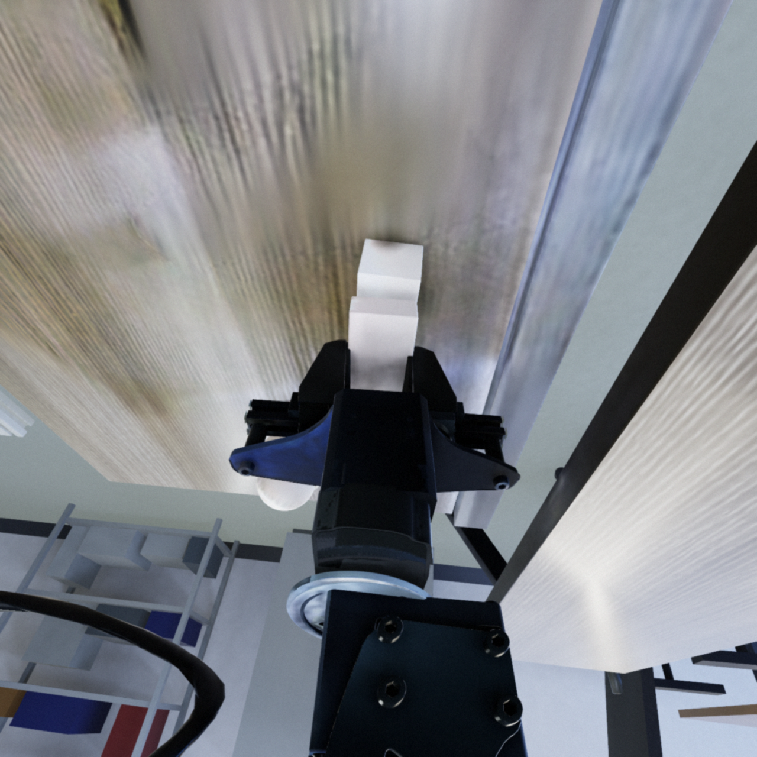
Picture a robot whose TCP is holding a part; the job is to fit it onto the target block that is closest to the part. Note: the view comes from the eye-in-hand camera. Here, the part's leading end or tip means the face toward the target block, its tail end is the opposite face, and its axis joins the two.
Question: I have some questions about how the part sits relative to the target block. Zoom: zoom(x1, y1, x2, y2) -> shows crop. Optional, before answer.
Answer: zoom(250, 210, 500, 460)
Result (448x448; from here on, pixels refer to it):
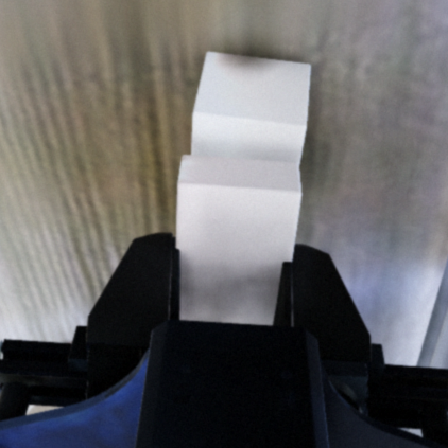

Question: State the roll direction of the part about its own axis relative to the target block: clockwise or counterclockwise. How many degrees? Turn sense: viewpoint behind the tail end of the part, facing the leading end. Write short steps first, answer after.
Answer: Across its leading end, its midline runs from (179, 251) to (285, 258)
Matched to the target block, that would run from (179, 250) to (285, 259)
So it's rolled about 2° counterclockwise
Final answer: 2° counterclockwise

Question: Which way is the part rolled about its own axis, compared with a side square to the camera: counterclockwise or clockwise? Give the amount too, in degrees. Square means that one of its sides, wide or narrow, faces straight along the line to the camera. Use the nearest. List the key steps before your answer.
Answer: Across its leading end, its midline runs from (179, 251) to (285, 258)
Square to the camera, that would run from (179, 252) to (286, 257)
So it's rolled about 2° clockwise
Final answer: 2° clockwise

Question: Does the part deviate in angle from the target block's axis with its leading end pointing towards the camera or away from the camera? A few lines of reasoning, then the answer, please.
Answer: If it were straight, the part would be seen about 47° from end-on
It's seen about 35° from end-on
Its tail end leans 47 - 35 = 12° towards the camera, so its leading end points away from the camera
Final answer: away

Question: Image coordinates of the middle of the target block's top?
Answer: (240, 204)

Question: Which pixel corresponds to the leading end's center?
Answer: (232, 255)

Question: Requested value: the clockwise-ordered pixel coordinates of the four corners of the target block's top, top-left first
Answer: (193, 113), (307, 128), (277, 278), (185, 266)

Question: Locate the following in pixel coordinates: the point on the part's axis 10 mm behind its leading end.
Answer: (231, 277)

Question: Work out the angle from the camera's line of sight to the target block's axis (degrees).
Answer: 43

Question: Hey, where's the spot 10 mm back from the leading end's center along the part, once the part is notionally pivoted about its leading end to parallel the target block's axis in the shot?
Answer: (228, 282)

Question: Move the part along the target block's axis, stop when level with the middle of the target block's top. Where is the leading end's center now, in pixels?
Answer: (239, 204)
